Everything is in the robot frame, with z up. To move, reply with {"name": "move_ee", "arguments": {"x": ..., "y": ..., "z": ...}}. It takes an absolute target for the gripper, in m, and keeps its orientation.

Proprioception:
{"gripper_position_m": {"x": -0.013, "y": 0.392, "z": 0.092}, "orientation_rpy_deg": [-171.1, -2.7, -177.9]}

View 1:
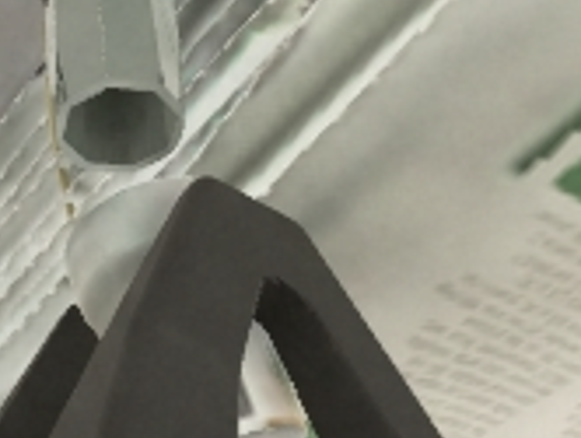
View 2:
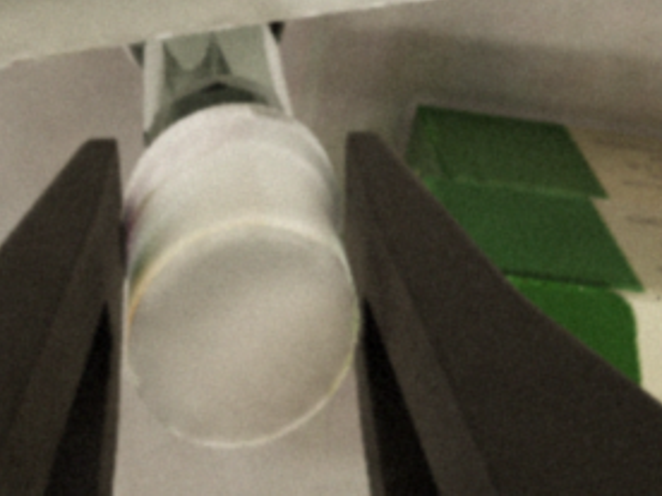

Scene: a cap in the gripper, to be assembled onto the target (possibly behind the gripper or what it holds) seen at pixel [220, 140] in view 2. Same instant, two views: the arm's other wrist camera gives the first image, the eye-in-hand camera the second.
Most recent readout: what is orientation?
[-171.1, -2.7, -177.9]

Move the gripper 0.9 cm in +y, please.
{"name": "move_ee", "arguments": {"x": -0.013, "y": 0.401, "z": 0.092}}

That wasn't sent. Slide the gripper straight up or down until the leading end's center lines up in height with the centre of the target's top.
{"name": "move_ee", "arguments": {"x": -0.013, "y": 0.392, "z": 0.077}}
